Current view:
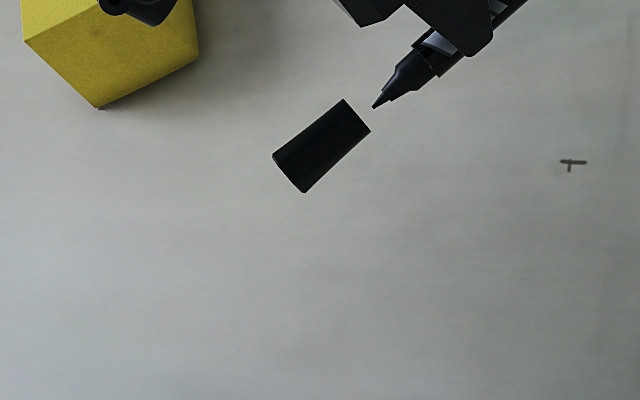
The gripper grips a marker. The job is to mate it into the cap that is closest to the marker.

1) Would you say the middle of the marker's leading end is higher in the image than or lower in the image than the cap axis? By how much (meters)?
Lower, 0.002 m

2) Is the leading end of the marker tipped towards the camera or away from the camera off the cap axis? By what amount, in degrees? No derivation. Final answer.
Away, 1°
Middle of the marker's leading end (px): (372, 108)
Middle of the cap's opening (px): (357, 115)
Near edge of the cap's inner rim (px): (357, 114)
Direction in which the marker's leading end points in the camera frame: [-0.75, 0.66, 0.06]
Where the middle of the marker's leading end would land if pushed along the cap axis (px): (360, 118)
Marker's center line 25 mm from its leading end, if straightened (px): (429, 58)
